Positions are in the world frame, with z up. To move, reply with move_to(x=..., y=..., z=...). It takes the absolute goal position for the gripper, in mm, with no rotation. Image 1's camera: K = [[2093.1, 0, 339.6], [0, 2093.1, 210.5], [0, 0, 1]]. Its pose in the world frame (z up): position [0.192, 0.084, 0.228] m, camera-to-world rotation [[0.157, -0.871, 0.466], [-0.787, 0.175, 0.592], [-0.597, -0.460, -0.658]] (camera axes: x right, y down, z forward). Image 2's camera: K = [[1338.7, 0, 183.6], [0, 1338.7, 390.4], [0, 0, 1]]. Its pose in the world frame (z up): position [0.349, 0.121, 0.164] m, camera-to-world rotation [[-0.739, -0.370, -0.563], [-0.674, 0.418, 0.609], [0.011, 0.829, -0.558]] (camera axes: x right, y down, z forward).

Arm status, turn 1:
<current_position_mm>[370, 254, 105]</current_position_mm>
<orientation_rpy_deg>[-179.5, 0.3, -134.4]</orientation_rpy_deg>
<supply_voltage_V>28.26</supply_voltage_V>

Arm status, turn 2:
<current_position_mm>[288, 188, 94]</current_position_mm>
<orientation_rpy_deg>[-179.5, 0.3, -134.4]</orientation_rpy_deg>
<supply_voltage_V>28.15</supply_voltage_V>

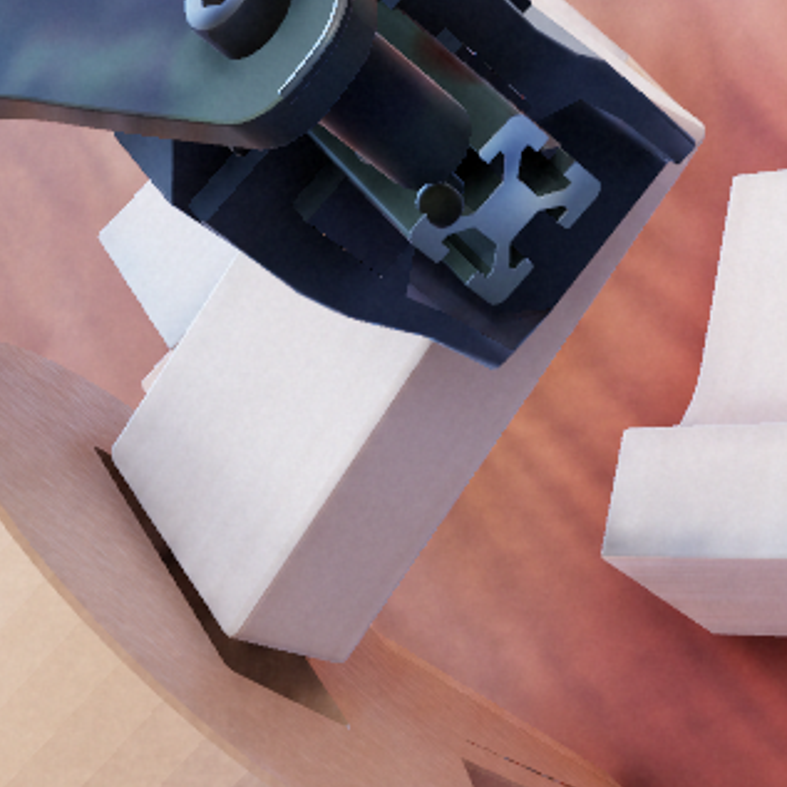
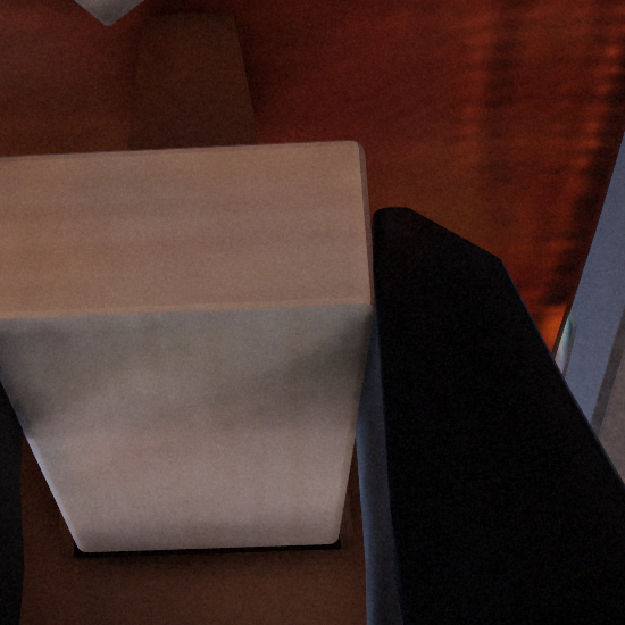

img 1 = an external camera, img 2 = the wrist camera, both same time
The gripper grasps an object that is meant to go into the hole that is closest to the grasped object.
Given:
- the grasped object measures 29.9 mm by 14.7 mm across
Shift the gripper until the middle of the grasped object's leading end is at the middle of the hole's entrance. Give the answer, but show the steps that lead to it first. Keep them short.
Now at [288, 188, 94]
Move by [-1, 2, -2]
x: 288 - 1 = 287
y: 188 + 2 = 190
z: 94 - 2 = 92
=> move_to(x=287, y=190, z=92)

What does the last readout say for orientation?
[-179.5, 0.3, -134.4]
